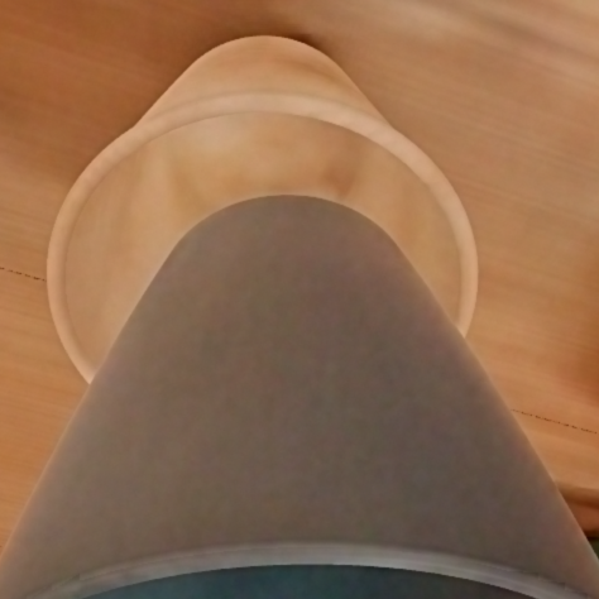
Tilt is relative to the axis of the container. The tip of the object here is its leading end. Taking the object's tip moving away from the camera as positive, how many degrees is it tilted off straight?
-6°
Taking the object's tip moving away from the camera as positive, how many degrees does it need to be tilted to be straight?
6°
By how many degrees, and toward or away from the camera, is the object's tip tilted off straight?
6 degrees, toward the camera.
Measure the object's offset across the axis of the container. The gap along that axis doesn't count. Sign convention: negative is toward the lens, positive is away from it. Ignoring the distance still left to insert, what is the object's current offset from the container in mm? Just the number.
-6
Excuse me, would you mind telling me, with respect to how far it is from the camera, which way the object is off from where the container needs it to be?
Too near the camera
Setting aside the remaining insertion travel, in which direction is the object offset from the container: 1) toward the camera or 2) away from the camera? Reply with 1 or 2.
1
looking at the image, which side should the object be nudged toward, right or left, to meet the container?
left
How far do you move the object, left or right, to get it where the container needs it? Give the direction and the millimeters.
5 mm left
